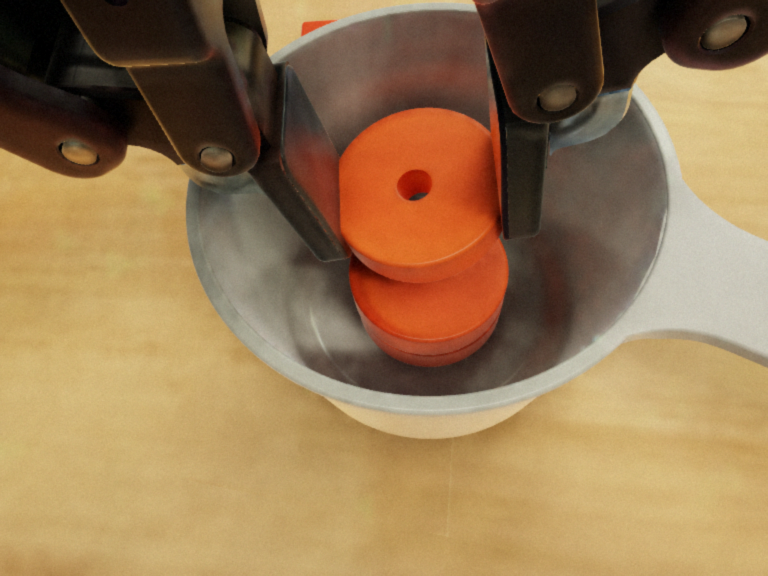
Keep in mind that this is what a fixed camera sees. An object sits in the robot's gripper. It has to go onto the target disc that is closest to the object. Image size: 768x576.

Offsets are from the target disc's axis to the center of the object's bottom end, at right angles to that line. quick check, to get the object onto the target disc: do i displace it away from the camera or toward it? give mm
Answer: toward the camera, 9.2 mm
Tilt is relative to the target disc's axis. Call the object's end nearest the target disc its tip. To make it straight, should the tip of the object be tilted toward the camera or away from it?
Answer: The tip should be tilted 5° toward the camera.
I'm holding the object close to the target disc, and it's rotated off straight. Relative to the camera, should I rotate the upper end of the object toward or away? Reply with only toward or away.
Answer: away
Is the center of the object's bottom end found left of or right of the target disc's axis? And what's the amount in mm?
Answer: left, 0.8 mm
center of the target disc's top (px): [427, 266]
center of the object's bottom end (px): [423, 205]
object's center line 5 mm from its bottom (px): [419, 194]
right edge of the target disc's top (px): [509, 264]
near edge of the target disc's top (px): [429, 342]
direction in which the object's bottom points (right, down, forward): [0.22, 0.34, 0.92]
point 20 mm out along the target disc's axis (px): [427, 220]
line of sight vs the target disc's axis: 27°
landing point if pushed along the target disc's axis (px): [423, 232]
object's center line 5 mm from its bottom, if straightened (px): [422, 192]
